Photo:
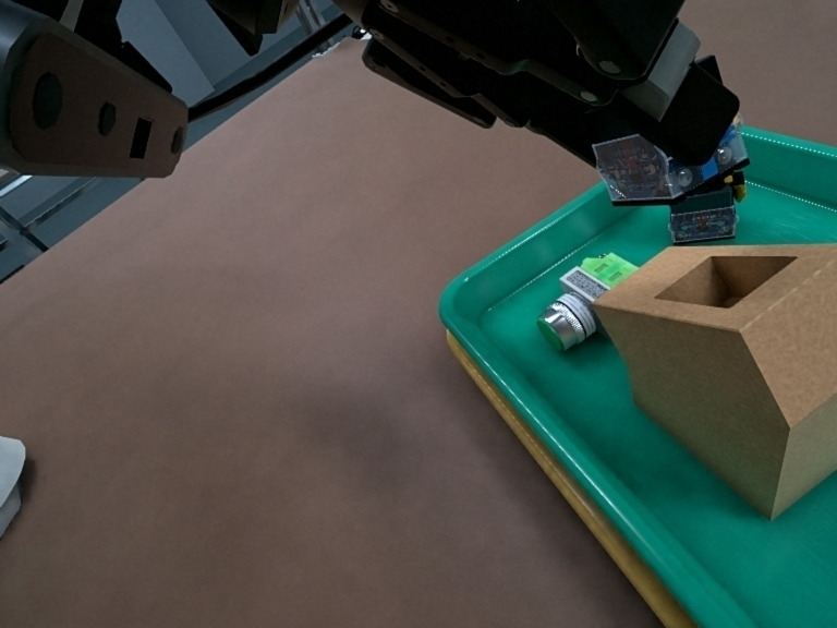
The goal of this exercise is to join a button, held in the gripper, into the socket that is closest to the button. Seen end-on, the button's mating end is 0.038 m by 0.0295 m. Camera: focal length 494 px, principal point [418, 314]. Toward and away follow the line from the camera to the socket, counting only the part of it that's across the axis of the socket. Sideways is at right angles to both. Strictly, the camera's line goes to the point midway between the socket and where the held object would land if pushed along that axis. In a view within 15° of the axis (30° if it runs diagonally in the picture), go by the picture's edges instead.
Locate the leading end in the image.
[675, 187]

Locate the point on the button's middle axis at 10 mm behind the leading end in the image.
[667, 160]

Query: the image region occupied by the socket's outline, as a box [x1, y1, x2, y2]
[652, 255, 799, 309]

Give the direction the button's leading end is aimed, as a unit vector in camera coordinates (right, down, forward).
[0.44, 0.86, 0.27]

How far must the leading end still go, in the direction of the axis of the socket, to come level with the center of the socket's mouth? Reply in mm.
38.1 mm

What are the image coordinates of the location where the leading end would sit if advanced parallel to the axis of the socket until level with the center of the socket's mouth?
[722, 277]

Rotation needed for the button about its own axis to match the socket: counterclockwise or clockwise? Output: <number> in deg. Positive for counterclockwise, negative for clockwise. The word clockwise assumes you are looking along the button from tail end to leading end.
0.9

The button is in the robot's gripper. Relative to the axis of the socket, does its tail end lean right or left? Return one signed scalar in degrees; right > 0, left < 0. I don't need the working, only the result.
7.6

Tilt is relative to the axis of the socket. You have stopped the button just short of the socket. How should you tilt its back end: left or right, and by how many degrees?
Left, 7.6°

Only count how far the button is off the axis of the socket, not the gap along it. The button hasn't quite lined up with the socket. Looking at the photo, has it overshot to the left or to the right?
It has overshot to the right.

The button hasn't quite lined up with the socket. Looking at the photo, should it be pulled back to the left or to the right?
It should be pulled back to the left.
